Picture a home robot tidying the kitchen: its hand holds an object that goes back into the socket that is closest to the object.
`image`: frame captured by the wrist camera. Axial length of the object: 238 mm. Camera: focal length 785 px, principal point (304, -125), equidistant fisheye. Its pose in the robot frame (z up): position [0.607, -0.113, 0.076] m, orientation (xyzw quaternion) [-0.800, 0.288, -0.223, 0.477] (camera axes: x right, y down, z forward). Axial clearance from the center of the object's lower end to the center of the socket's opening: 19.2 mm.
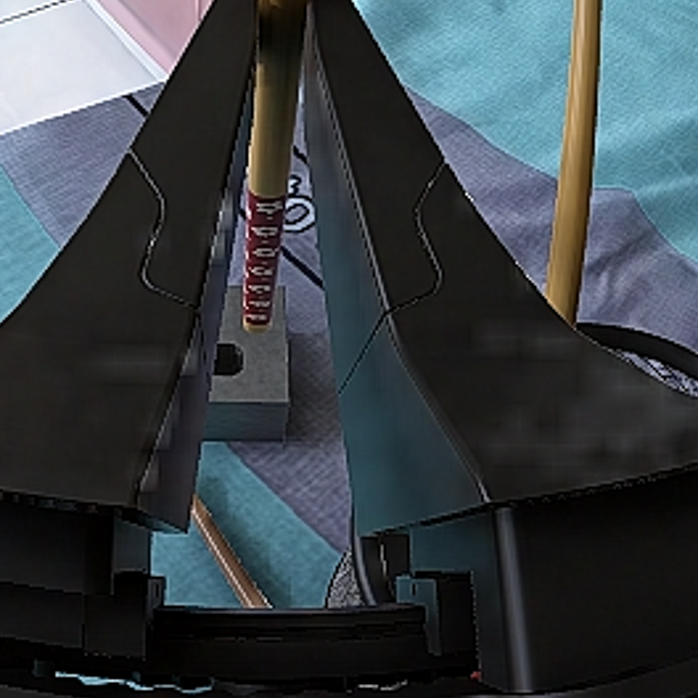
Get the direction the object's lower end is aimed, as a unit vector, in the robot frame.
[0.15, 0.15, -0.98]
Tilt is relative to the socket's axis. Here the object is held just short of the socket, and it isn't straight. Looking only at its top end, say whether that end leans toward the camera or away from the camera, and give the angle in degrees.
Toward the camera, 12°
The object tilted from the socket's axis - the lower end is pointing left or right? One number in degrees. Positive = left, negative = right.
-1
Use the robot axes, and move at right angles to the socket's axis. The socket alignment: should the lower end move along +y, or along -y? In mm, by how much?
+y, 4 mm
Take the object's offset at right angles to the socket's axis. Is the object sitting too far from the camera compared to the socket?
Yes
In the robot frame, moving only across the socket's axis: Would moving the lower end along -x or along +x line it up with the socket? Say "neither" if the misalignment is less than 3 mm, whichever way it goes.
-x
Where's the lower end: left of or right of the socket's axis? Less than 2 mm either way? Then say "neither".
right
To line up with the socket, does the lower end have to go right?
no
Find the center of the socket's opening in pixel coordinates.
(223, 359)
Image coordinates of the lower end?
(257, 322)
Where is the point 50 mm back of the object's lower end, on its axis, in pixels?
(262, 252)
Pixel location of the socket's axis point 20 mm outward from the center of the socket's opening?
(223, 326)
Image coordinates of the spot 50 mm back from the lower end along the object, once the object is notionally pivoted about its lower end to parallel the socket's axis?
(266, 212)
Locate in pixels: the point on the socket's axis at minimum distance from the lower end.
(223, 327)
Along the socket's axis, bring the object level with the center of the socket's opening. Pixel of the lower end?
(254, 354)
